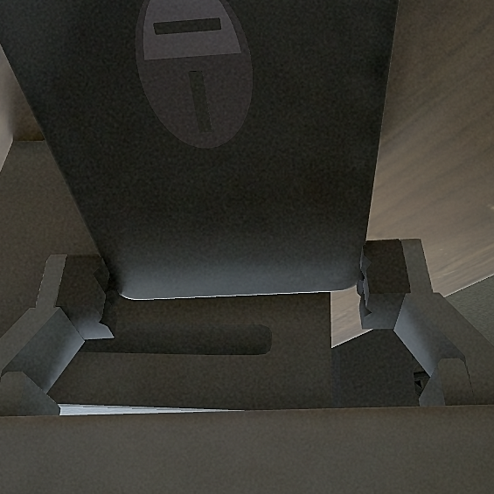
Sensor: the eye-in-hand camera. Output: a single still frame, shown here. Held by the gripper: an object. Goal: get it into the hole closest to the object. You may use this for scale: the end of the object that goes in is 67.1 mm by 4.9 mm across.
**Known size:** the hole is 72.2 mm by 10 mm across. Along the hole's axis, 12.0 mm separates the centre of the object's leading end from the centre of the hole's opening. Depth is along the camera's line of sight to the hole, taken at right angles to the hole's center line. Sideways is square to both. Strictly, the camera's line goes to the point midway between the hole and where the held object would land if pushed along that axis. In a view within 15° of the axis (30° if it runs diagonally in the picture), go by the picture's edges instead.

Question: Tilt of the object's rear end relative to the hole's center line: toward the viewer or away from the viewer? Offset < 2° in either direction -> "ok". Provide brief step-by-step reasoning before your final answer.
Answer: Leading end at (238, 292)
50 mm back along its center line: (214, 150)
If it were straight, that would be at (209, 167)
The difference has a component of 14.8 px away from the viewer
At about 3.62 px/mm, that's 14.8 / 3.62 = 4.1 mm
Its rear end leans asin(4.1 / 50) = 5° that way, so its leading end points toward the viewer
Final answer: away

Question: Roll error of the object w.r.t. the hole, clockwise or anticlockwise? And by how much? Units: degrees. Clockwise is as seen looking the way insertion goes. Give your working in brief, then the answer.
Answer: Across its leading end, its midline runs from (128, 296) to (351, 286)
Matched to the hole, that would run from (130, 290) to (351, 293)
So it's rolled about 4° anticlockwise
Final answer: anticlockwise, 4°

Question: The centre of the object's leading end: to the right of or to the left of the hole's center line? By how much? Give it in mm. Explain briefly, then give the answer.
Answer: Leading end at (238, 292), hole at (150, 338)
Gap along the axis ≈ 12.0 mm
Pushed straight in, it lands at (242, 312)
Its miss has a component of 95.5 px to the right
Scale that way ≈ 3.39 px/mm
Offset = 95.5 / 3.39 = 28.2 mm
Final answer: right, 28.2 mm

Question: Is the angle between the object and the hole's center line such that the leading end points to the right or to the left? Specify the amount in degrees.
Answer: left, 3°
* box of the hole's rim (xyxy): [33, 321, 272, 355]
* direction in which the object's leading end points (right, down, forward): [0.09, 0.60, 0.80]
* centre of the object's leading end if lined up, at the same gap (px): (139, 319)
